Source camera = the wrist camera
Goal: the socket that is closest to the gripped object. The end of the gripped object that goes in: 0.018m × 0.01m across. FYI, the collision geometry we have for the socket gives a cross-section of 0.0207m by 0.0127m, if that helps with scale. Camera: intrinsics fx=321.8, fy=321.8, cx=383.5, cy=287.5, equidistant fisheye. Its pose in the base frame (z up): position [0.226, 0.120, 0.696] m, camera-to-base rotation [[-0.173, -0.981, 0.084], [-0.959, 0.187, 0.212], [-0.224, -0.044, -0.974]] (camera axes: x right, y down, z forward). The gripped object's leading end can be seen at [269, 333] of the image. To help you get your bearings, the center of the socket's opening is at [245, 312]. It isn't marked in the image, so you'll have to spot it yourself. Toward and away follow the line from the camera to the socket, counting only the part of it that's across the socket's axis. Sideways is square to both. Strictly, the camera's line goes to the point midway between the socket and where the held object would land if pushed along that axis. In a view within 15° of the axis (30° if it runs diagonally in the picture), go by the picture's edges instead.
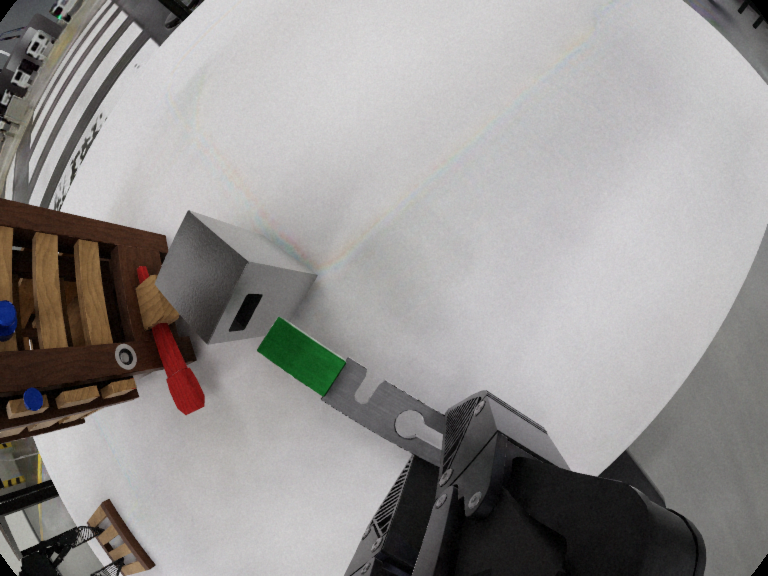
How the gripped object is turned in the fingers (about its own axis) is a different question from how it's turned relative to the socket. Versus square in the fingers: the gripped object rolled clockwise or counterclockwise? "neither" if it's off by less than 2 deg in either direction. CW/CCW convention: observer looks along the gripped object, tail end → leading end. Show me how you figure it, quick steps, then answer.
Across its leading end, its midline runs from [259, 350] to [280, 316]
Square in the fingers, that would run from [261, 349] to [279, 316]
So it's rolled about 15° clockwise
=> Clockwise
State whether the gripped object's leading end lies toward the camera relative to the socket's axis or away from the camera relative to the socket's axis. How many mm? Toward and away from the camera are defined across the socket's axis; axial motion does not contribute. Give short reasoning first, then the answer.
Leading end at [269, 333], socket at [245, 312]
Gap along the axis ≈ 16.2 mm
Pushed straight in, it lands at [245, 312]
Its miss has a component of 0.4 px toward the camera
Scale that way ≈ 1.06 px/mm
Offset = 0.4 / 1.06 = 0.4 mm
=> Toward, 0.4 mm
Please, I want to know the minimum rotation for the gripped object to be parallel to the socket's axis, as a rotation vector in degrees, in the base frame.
[-7, 7, -1]
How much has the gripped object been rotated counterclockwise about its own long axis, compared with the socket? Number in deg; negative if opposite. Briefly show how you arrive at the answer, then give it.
Across its leading end, its midline runs from [259, 350] to [280, 316]
Matched to the socket, that would run from [261, 349] to [279, 316]
So it's rolled about 16° clockwise
=> -16
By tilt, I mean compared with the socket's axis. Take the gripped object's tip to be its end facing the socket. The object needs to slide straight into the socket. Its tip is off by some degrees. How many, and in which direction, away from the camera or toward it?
9 degrees, toward the camera.
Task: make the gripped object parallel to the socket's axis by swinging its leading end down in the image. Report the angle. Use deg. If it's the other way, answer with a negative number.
-5
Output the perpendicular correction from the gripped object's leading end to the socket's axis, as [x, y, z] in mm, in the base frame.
[-0.2, 0.2, -0.3]
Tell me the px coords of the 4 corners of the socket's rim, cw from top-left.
[247, 293], [263, 294], [244, 330], [227, 332]
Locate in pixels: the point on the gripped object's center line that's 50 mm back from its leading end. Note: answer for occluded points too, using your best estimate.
[366, 397]
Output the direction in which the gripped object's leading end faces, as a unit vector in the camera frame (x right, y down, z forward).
[-0.84, -0.54, 0.04]
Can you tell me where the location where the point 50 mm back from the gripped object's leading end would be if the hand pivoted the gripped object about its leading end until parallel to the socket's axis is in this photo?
[360, 406]
